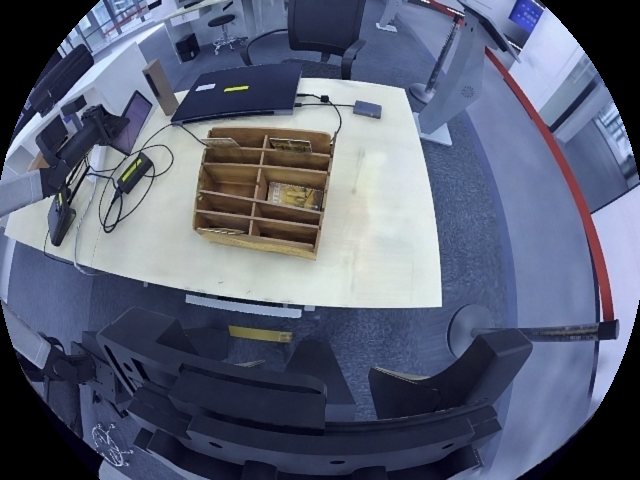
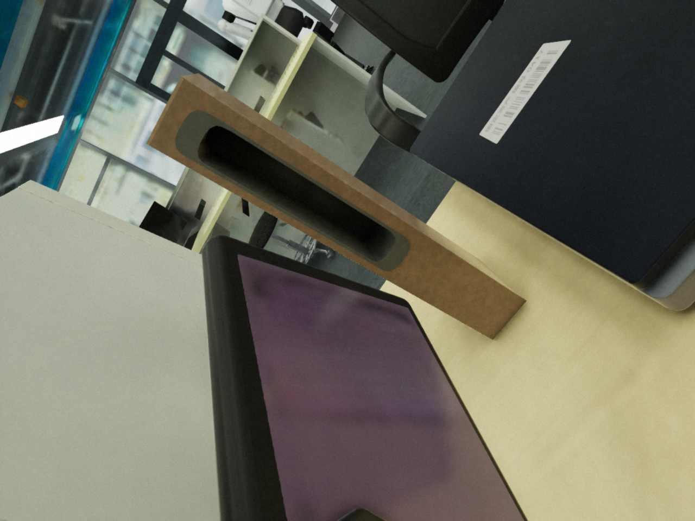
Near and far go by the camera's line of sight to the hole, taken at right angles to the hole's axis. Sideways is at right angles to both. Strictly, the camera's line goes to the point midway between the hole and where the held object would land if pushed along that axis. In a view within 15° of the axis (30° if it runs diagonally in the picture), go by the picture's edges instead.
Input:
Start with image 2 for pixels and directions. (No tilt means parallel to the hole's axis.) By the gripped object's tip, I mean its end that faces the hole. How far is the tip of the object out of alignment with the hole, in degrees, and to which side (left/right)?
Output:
1.7 degrees, left
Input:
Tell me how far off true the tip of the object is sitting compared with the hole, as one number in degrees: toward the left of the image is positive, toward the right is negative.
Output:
1.7°
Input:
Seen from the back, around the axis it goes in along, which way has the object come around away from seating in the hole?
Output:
Counterclockwise
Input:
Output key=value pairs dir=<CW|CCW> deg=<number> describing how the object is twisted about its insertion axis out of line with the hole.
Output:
dir=CCW deg=1.7
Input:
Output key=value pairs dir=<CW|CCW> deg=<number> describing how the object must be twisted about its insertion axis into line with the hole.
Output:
dir=CW deg=1.7
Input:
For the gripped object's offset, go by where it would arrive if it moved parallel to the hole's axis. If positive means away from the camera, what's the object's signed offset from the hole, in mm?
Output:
+15.7 mm
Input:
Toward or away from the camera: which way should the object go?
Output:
Toward the camera
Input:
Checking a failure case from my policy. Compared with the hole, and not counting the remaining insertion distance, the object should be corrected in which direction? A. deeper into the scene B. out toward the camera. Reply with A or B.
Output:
B
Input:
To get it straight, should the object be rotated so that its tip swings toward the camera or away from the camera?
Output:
Away from the camera
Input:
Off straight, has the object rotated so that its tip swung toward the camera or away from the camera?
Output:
Toward the camera
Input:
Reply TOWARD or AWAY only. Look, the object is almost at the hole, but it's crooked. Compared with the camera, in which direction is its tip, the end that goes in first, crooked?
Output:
TOWARD
